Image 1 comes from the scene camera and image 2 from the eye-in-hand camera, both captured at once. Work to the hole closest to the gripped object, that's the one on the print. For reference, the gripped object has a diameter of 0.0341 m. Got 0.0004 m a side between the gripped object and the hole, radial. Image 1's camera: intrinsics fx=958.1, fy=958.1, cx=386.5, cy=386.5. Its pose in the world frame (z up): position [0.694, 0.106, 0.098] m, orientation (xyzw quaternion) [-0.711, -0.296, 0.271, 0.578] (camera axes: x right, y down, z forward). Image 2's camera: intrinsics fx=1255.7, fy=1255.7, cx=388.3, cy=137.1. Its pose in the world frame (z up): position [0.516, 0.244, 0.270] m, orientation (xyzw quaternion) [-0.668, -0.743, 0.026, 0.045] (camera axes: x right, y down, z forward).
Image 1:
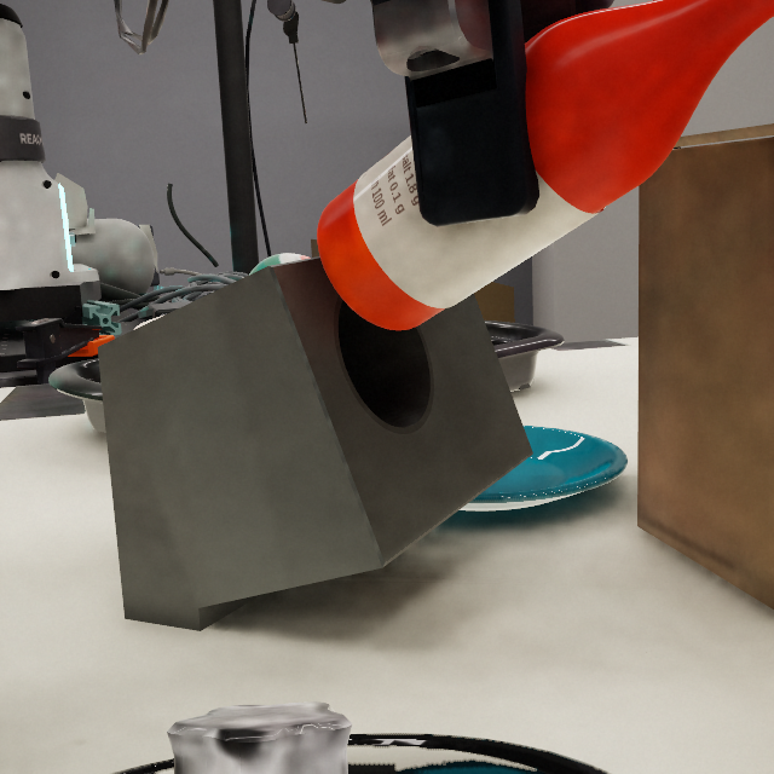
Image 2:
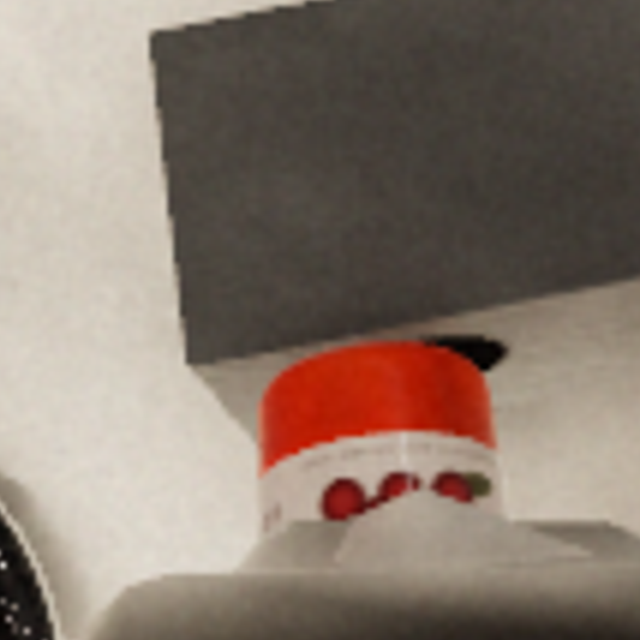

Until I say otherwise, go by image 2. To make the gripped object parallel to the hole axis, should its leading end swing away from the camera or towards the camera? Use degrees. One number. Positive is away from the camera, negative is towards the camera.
-10

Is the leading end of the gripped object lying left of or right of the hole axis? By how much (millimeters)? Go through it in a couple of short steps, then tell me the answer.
Leading end at (372, 383), hole at (401, 372)
Gap along the axis ≈ 5.7 mm
Pushed straight in, it lands at (365, 345)
Its miss has a component of 30.7 px left
Scale that way ≈ 6.47 px/mm
Offset = 30.7 / 6.47 = 4.7 mm
=> Left, 4.7 mm

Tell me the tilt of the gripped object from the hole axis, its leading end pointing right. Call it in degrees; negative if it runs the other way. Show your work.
Leading end at (372, 383)
10 mm back along its center line: (378, 448)
If it were straight, that would be at (384, 451)
The difference has a component of 5.2 px left
At about 7.06 px/mm, that's 5.2 / 7.06 = 0.7 mm
Its tail end leans asin(0.7 / 10) = 4° that way, so its leading end points right
=> +4

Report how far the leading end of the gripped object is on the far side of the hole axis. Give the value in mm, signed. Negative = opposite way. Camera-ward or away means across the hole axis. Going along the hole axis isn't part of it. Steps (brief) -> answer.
Image 2: leading end at (372, 383), hole at (401, 372)
Image 1: leading end at (367, 270), hole at (386, 354)
Let g be the gap along the axis, d the offset away from image 2's camera, and s the offset to the right in image 2
s ≈ -4.7 mm
In image 2 it looks 0.7 mm out along the axis: 0.97 g + 0.25 d = 0.7
In image 1 it looks -19.2 mm across the axis (down is positive): 1.0 d + 0.02 s = -19.2
Solving: g = 5.6 mm, d = -19.1 mm
=> -19.1
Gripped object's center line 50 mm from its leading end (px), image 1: (542, 144)
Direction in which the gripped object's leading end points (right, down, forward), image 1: [-0.69, 0.41, 0.60]
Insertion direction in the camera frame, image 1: [-0.79, 0.28, 0.54]
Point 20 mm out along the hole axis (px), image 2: (425, 497)
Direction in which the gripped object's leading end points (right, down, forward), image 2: [-0.10, -0.82, 0.57]
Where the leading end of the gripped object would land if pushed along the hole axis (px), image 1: (347, 279)
